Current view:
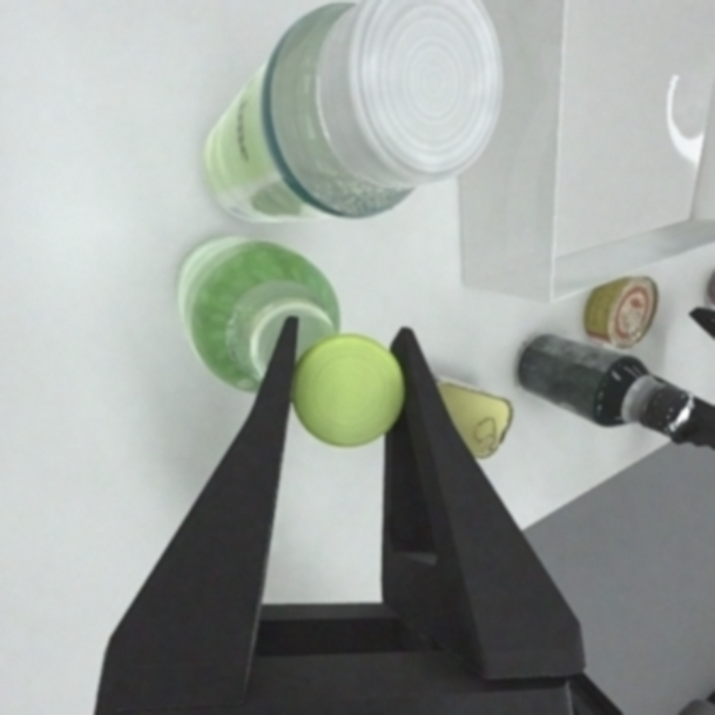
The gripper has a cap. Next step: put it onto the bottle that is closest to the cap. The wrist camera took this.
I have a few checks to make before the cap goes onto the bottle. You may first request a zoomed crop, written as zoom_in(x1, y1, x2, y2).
zoom_in(200, 220, 430, 450)
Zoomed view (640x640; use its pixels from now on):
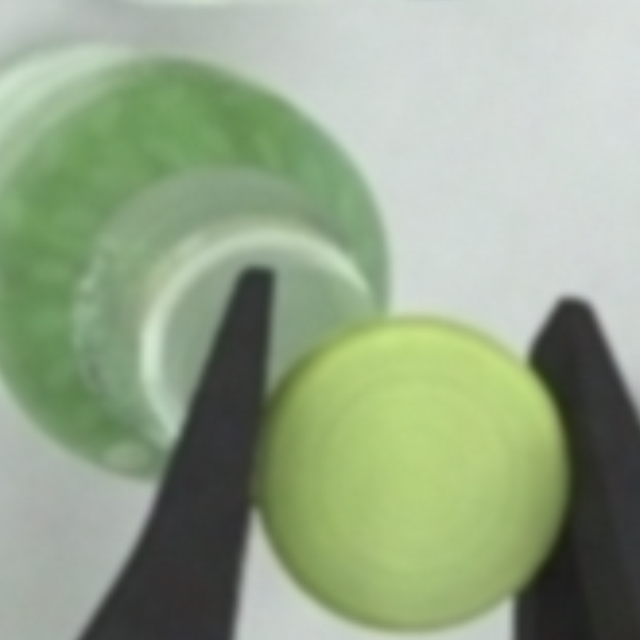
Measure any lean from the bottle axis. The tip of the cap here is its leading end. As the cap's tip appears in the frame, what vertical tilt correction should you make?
Tip tilted up
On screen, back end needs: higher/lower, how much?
Lower, 18.1°
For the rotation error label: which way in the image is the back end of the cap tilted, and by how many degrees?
Left, 16.5°
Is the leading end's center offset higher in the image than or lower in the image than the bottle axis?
lower
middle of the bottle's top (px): [293, 378]
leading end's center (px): [401, 465]
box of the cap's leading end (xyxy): [252, 317, 545, 613]
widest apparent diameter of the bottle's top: 226 px
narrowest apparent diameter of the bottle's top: 204 px
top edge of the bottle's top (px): [288, 266]
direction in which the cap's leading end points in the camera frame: [-0.15, -0.01, 0.99]
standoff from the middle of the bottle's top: 19.1 mm
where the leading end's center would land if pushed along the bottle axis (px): [334, 407]
